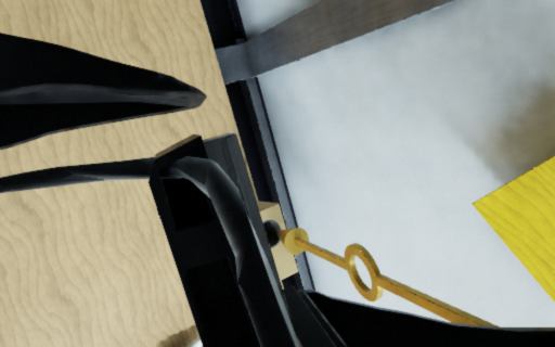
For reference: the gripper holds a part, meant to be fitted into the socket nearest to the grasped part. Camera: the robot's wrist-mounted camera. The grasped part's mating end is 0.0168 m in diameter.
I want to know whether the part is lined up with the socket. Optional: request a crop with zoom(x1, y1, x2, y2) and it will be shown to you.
zoom(240, 190, 350, 300)
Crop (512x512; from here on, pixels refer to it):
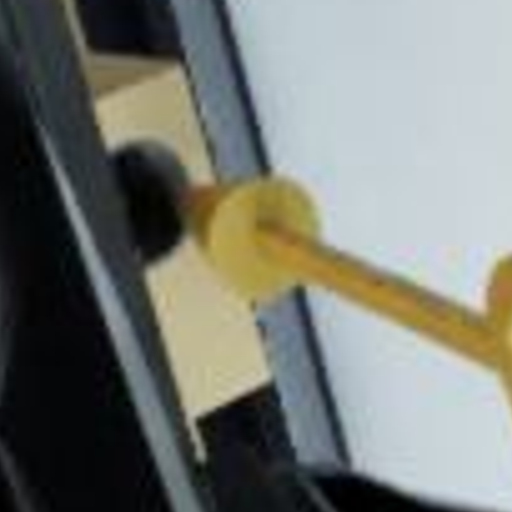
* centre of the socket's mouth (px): (138, 205)
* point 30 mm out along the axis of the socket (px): (243, 229)
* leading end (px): (175, 195)
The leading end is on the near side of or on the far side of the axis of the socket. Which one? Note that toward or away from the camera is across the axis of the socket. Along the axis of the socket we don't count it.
far side
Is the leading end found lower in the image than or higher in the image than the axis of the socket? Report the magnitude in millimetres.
higher, 2.6 mm
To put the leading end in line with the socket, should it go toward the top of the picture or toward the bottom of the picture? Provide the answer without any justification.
down
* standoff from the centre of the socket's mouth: 2.4 mm
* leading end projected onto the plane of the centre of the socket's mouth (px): (167, 194)
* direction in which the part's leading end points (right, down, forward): [-0.35, -0.05, 0.93]
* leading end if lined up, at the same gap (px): (145, 207)
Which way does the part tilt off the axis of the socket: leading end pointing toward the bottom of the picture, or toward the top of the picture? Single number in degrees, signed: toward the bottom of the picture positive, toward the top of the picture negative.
-5
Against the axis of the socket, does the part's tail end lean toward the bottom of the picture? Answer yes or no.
yes
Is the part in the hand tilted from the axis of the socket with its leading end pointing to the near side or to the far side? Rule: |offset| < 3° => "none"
far side
